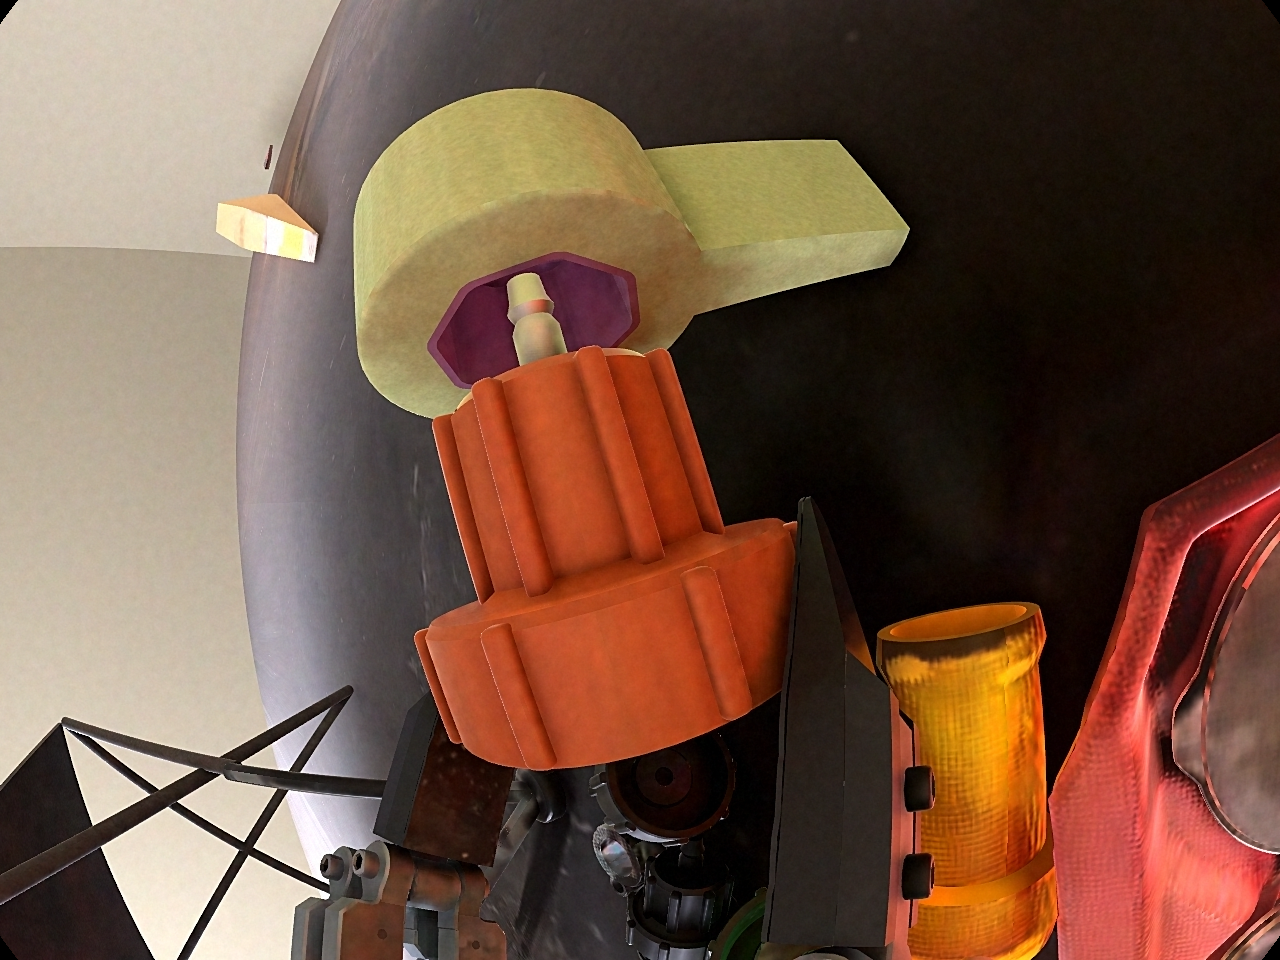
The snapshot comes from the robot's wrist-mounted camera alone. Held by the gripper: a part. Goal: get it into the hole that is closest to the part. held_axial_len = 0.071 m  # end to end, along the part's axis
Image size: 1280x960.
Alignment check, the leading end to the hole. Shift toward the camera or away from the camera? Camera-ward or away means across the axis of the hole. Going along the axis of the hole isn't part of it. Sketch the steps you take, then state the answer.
Leading end at (523, 281), hole at (538, 333)
Gap along the axis ≈ 3.0 mm
Pushed straight in, it lands at (519, 269)
Its miss has a component of 65.7 px toward the camera
Scale that way ≈ 3.17 px/mm
Offset = 65.7 / 3.17 = 20.7 mm
Final answer: Away

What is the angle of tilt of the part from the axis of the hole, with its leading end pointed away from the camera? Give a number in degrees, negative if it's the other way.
-15

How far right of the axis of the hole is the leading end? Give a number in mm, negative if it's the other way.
0.0
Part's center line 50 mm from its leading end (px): (601, 559)
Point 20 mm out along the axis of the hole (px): (562, 412)
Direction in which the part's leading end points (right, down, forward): [-0.29, -0.96, 0.06]
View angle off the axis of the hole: 54°
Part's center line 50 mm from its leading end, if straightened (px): (607, 551)
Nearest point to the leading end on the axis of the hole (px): (541, 344)
